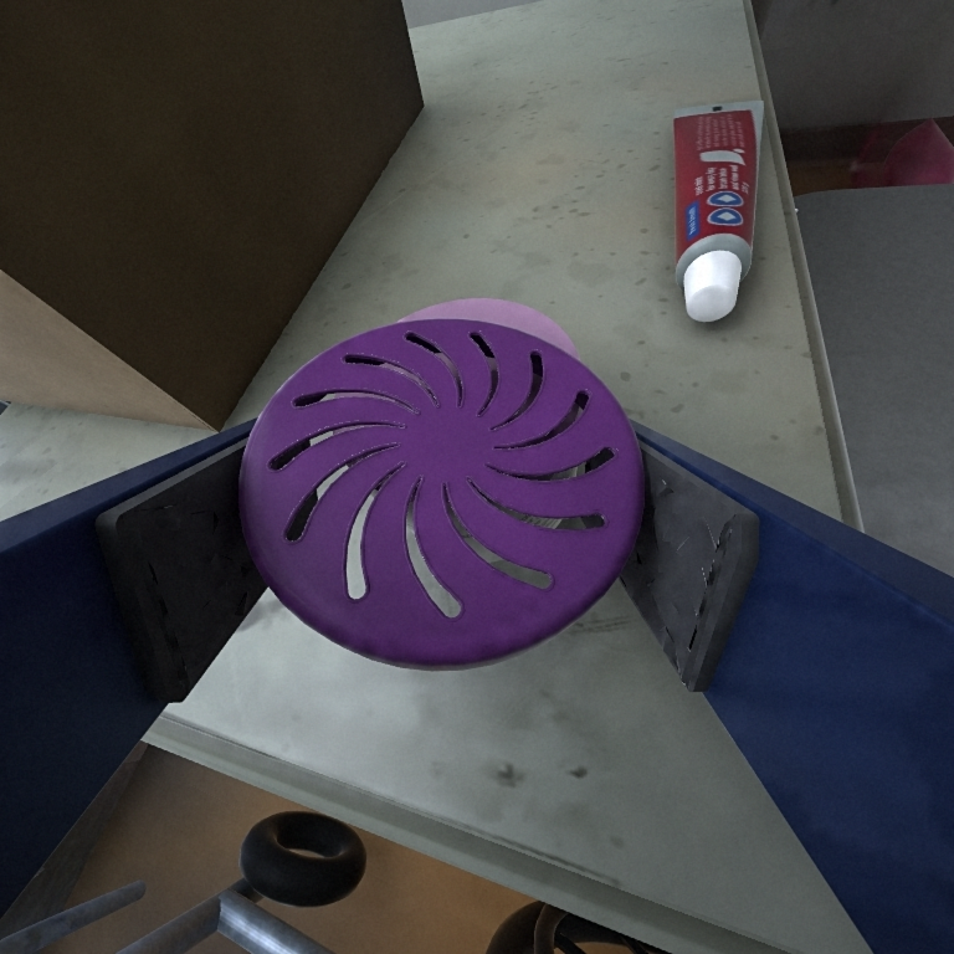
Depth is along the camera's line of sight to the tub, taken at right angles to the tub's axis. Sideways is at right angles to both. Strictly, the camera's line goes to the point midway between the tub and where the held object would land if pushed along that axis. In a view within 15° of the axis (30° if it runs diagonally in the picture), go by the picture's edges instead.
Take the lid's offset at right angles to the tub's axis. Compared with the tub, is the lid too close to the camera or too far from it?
Too close
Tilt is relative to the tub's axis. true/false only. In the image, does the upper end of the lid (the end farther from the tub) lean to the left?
false
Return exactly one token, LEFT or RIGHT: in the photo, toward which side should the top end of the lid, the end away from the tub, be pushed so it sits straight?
LEFT
